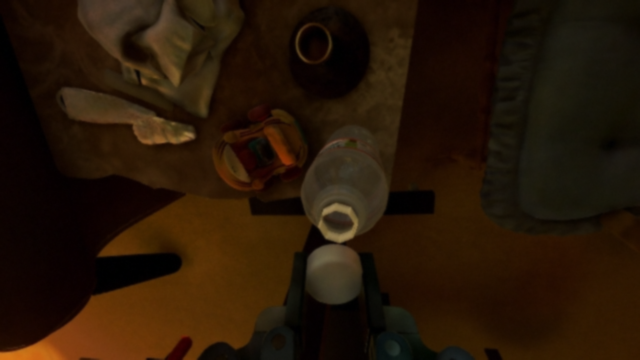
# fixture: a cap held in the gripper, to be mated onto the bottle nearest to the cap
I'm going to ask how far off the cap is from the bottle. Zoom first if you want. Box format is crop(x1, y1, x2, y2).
crop(290, 180, 420, 310)
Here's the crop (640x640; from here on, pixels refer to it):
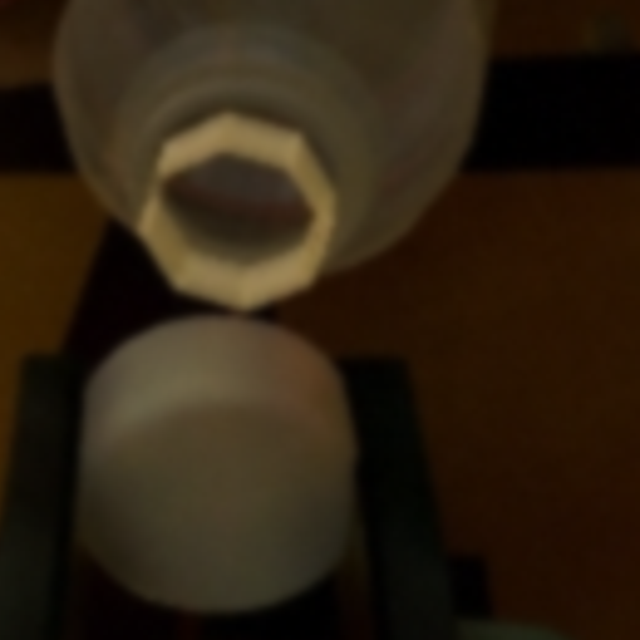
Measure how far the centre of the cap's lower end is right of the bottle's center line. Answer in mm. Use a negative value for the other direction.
1.9
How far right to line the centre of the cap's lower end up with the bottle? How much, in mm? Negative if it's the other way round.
-1.9
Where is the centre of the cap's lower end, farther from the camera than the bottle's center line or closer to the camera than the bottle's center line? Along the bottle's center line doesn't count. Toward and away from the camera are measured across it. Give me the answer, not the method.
Farther
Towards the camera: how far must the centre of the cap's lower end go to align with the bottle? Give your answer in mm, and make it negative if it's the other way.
8.5
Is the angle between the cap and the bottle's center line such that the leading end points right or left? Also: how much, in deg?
Left, 8.3°
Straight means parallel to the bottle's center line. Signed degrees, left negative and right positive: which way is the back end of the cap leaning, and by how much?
+8.3°
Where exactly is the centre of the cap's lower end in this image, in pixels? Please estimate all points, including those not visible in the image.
[215, 430]
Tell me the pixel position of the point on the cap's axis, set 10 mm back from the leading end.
[219, 504]
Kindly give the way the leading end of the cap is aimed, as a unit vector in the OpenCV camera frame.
[0.02, -0.37, 0.93]
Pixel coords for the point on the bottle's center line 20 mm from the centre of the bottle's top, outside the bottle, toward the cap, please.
[214, 328]
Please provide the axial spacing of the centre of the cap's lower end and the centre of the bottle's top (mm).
24.9 mm
